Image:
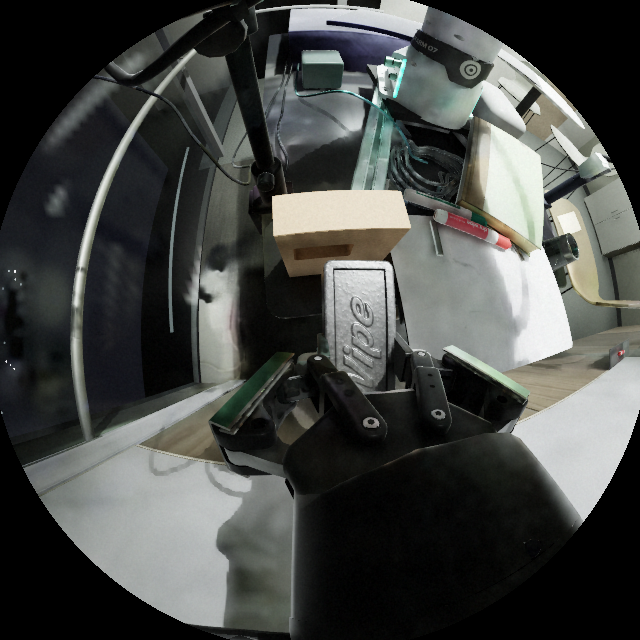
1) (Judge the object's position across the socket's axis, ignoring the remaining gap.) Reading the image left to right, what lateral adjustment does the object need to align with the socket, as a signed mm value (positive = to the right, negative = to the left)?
-25 mm
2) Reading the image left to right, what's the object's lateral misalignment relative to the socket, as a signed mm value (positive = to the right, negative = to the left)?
+25 mm
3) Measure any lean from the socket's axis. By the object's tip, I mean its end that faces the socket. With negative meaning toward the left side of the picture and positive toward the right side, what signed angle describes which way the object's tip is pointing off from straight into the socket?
+5.2°
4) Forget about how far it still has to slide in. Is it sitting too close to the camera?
Yes
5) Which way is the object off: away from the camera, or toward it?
toward
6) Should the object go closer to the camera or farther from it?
Farther
